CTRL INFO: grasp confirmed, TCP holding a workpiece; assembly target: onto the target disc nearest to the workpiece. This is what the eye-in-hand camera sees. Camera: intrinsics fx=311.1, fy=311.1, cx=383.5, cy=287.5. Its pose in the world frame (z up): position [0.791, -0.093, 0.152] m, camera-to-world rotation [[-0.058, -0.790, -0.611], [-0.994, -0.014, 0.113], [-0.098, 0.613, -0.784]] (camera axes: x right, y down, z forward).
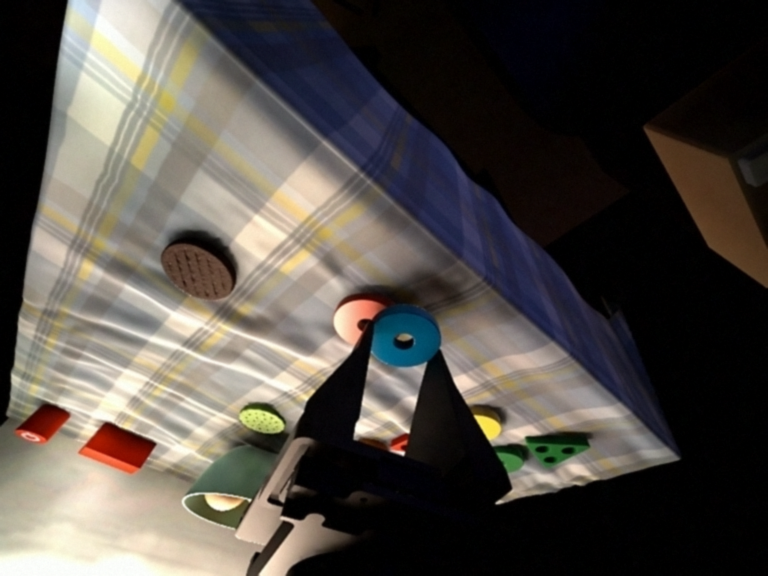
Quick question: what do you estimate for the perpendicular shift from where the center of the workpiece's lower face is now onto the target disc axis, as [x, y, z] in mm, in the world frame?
[-1.1, 24.2, 0.0]
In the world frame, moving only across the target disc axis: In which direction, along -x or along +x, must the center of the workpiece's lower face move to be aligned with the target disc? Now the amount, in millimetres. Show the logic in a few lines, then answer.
Move right ≈ -23.8 mm, along [-0.15, -0.99, 0.00]
Move farther from the camera ≈ 4.7 mm, along [-0.99, 0.15, 0.00]
x: -23.8 × -0.15 + 4.7 × -0.99 = -1.1 mm
So: 1.1 mm -x
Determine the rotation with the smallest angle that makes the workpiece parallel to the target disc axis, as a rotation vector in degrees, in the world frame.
[-3, -4, 0]
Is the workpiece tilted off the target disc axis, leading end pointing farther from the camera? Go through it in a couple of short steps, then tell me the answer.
If it were straight, the workpiece would be seen about 46° from end-on
It's seen about 42° from end-on
Its tail end leans 46 - 42 = 4° closer to the camera, so its leading end points farther from the camera
So: yes
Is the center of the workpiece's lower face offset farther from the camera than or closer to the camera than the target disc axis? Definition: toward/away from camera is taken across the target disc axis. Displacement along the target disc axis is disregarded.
closer
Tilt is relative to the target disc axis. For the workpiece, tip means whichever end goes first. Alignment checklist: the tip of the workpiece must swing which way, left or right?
right
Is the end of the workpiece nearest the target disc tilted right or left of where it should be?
left
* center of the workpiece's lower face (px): (403, 332)
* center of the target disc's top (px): (367, 325)
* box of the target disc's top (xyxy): [333, 299, 401, 349]
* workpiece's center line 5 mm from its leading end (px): (403, 338)
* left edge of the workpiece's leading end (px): (368, 328)
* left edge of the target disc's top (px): (332, 321)
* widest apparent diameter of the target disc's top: 69 px
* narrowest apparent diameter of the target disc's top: 49 px
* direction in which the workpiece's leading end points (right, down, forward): [0.06, -0.55, 0.83]
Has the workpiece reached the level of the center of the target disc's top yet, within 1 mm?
no
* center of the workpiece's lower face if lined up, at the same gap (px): (365, 332)
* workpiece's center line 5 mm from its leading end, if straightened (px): (403, 338)
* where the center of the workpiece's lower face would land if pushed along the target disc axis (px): (404, 325)
